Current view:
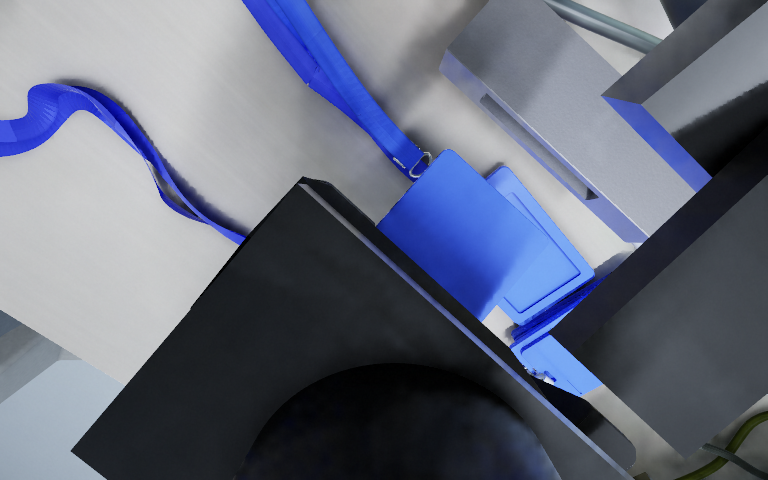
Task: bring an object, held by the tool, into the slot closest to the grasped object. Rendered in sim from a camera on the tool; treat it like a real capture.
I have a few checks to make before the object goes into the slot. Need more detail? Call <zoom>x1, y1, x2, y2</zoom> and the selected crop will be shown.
<zoom>380, 50, 700, 370</zoom>
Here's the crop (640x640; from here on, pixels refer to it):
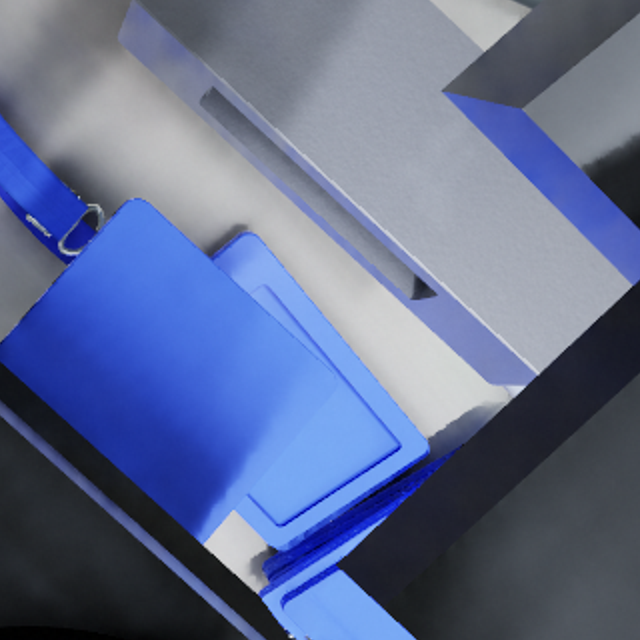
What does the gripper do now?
It's lined up and straight, so guide it straight in.
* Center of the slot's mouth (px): [315, 197]
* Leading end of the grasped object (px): [238, 287]
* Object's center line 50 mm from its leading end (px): [103, 442]
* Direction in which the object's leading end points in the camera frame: [0.66, -0.75, 0.02]
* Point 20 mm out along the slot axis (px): [262, 257]
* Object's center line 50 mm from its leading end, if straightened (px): [102, 441]
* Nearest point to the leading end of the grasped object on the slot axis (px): [235, 287]
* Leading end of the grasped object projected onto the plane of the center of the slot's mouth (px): [319, 195]
